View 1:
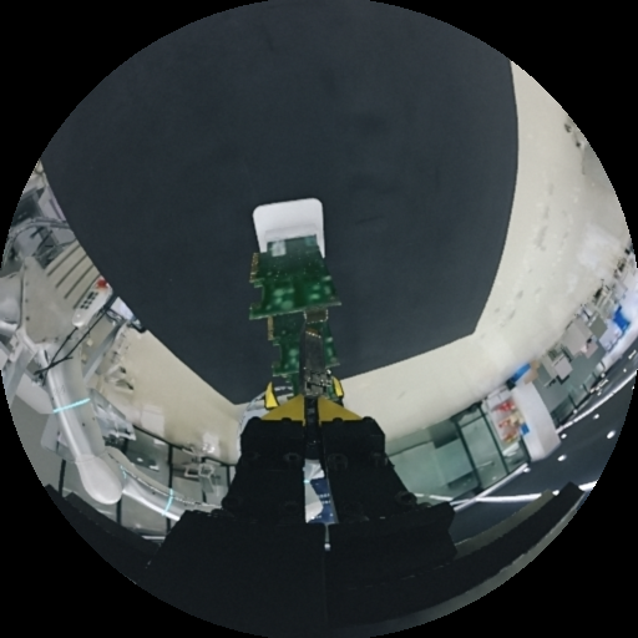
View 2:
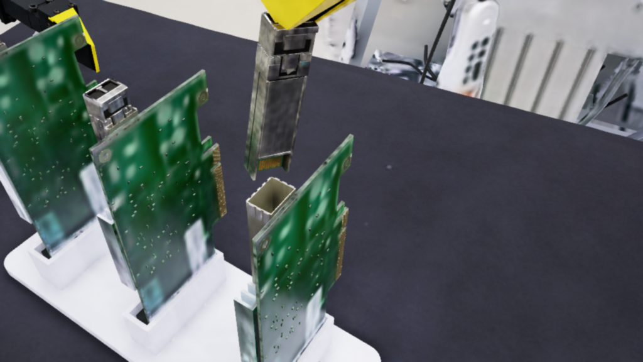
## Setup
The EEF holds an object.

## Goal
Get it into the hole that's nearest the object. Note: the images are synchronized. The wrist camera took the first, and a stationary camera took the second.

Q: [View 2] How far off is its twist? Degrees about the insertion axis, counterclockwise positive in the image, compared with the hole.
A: -30

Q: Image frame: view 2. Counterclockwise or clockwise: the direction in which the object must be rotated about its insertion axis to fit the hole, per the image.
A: counterclockwise

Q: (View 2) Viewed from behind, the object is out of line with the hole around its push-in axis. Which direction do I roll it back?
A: Counterclockwise

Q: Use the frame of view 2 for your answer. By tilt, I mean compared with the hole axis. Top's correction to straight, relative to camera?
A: 2° toward the camera.

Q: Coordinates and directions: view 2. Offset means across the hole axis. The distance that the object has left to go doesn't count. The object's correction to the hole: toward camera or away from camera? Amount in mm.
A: Toward camera, 7 mm.

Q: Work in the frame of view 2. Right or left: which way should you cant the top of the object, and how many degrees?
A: Left, 8 degrees

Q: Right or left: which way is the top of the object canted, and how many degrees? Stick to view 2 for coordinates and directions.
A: Right, 8 degrees

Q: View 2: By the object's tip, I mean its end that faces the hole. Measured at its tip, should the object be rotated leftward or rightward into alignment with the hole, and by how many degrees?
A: Rightward, 8°

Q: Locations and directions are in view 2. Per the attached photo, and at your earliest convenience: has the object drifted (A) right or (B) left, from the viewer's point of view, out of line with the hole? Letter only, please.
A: B

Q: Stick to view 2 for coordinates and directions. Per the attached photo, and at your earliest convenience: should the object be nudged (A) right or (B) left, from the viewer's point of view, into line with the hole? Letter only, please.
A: A

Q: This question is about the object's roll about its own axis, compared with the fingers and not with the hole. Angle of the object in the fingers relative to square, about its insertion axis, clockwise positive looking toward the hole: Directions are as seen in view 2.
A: +23°

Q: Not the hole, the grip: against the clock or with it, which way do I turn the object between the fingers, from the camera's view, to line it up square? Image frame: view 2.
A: against

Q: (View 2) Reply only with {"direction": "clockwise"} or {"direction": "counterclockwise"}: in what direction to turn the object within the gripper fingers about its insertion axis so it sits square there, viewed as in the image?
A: {"direction": "counterclockwise"}
